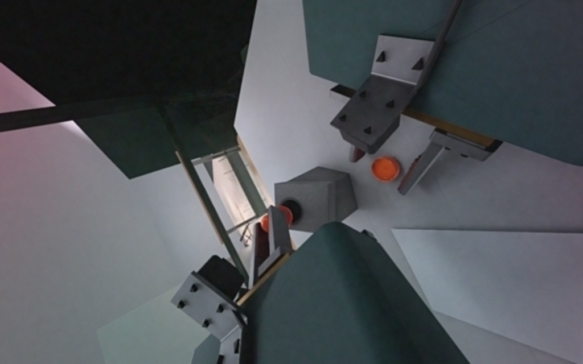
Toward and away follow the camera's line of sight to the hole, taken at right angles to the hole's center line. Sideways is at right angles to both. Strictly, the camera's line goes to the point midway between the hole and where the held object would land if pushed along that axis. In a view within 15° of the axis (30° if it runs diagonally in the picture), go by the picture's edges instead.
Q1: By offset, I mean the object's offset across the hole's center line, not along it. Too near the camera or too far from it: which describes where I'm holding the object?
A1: Too far from it.
